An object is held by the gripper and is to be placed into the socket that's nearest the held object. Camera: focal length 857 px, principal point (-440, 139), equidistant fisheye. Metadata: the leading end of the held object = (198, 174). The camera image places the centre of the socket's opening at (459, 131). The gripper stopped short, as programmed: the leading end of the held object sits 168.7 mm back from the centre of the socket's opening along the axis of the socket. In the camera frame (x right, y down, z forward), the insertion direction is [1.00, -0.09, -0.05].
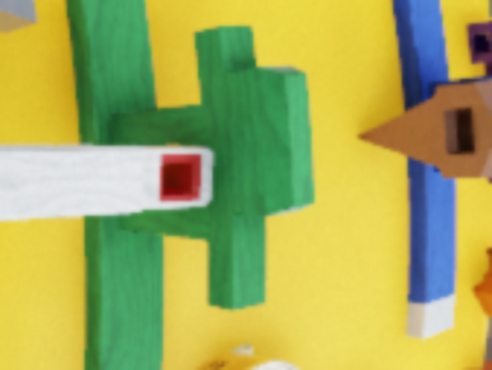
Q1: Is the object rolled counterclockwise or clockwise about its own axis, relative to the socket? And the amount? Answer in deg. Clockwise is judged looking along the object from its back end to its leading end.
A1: clockwise, 4.4 deg
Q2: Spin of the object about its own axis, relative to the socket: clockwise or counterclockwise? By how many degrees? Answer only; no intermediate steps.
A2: clockwise, 4.4 deg
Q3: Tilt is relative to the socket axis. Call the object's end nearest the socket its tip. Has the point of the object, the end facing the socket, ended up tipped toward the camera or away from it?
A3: Away from it
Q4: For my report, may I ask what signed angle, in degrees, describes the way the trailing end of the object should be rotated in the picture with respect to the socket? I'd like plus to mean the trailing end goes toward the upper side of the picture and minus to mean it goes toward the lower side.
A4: -3.8°
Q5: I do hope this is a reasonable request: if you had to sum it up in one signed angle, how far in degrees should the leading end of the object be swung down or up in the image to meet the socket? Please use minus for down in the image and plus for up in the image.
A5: +3.8°
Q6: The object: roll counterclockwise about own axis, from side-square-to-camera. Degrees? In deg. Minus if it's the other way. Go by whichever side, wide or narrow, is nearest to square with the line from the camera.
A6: -5.2
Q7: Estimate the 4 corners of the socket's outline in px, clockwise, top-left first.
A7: (443, 110), (471, 107), (474, 153), (446, 154)
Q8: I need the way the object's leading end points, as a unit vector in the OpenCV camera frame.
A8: [0.99, 0.00, 0.12]
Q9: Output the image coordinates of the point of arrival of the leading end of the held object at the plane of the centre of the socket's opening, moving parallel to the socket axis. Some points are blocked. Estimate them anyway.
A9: (462, 131)
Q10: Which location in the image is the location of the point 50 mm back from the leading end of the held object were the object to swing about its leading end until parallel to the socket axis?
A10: (75, 191)
